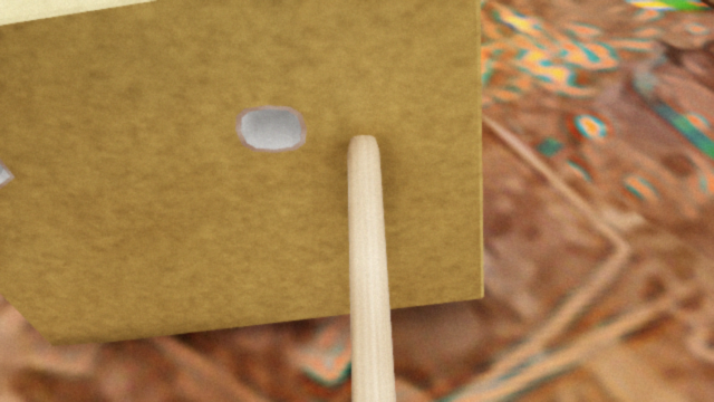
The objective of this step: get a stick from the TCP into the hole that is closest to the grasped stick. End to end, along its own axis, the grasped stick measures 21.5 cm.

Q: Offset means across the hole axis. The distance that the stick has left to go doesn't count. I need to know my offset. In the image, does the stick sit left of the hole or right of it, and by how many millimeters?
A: Right of it, 15 mm
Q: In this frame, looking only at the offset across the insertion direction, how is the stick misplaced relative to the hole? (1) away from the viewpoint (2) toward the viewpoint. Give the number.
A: 1
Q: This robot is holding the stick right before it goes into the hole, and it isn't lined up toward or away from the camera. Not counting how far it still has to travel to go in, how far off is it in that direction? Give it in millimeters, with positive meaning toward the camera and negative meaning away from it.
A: -2 mm
